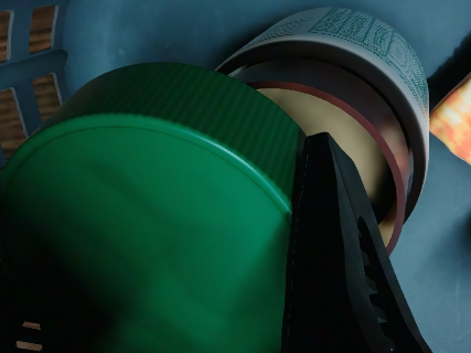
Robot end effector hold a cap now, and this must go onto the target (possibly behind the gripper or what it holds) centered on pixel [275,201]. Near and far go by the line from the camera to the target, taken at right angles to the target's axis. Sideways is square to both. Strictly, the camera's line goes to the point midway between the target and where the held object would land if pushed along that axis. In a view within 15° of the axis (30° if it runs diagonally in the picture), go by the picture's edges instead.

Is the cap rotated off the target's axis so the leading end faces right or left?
left
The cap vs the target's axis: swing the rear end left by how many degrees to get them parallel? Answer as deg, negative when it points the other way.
7.0
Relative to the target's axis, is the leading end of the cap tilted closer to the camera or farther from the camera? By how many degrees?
3.2° closer
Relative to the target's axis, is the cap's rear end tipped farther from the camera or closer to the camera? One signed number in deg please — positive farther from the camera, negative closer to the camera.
3.2
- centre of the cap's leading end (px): (180, 208)
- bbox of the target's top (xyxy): [163, 83, 404, 303]
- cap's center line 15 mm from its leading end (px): (159, 248)
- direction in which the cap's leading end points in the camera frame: [0.27, -0.56, 0.79]
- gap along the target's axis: 16 mm
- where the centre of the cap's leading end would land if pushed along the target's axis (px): (205, 178)
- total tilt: 7.7°
